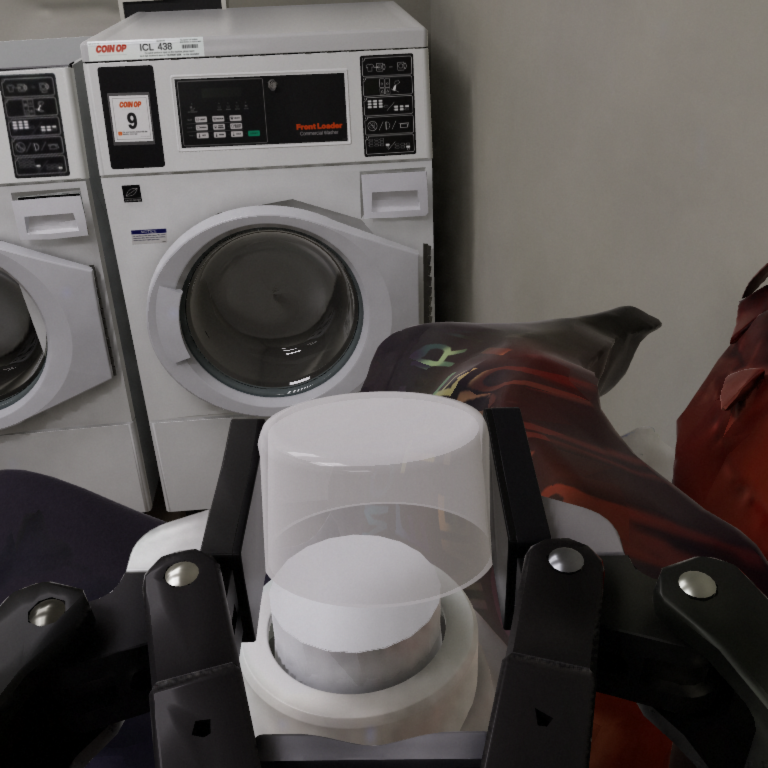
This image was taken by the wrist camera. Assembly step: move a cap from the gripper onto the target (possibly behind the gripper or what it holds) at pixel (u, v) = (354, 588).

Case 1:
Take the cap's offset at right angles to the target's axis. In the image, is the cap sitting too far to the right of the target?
Yes
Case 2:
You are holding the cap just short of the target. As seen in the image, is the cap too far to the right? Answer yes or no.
Yes
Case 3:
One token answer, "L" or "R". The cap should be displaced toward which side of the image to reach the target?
L
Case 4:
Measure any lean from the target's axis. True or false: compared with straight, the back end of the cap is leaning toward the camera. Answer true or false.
false
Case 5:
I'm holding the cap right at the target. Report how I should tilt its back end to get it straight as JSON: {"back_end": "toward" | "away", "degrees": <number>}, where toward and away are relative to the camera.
{"back_end": "toward", "degrees": 13.7}
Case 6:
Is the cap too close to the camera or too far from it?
Too close
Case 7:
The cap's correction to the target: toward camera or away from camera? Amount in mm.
Away from camera, 22 mm.
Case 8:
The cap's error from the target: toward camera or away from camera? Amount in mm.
Toward camera, 22 mm.
